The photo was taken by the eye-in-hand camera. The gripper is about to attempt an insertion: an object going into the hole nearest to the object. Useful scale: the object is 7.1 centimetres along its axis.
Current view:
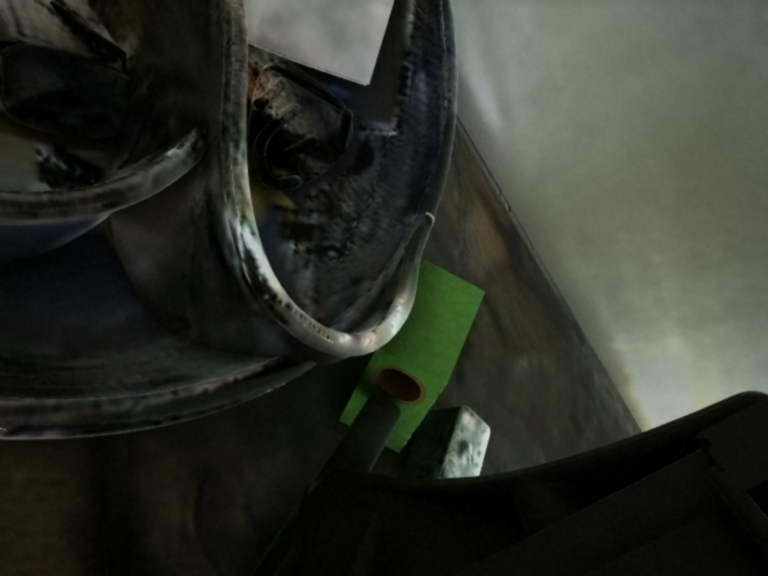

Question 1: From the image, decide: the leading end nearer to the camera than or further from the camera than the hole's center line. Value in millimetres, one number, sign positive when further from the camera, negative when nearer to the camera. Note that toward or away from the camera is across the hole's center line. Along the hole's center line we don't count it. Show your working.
Leading end at [386, 404], hole at [398, 385]
Gap along the axis ≈ 1.3 mm
Pushed straight in, it lands at [388, 401]
Its miss has a component of 19.3 px further from the camera
Scale that way ≈ 2.09 px/mm
Offset = 19.3 / 2.09 = 9.2 mm
Answer: 9.2
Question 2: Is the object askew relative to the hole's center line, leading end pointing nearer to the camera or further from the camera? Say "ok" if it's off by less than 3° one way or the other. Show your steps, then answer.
If it were straight, the object would be seen about 53° from end-on
It's seen about 57° from end-on
Its tail end leans 57 - 53 = 4° further from the camera, so its leading end points nearer to the camera
Answer: Nearer
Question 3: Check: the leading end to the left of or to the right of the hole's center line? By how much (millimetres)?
Left, 0.8 mm
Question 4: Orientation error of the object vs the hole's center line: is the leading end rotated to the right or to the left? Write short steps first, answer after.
Leading end at [386, 404]
20 mm back along its center line: [355, 455]
If it were straight, that would be at [361, 455]
The difference has a component of 5.5 px to the left
At about 3.53 px/mm, that's 5.5 / 3.53 = 1.6 mm
Its tail end leans asin(1.6 / 20) = 5° that way, so its leading end points to the right
Answer: Right
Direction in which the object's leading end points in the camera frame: [0.45, -0.61, 0.66]
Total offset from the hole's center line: 9.3 mm
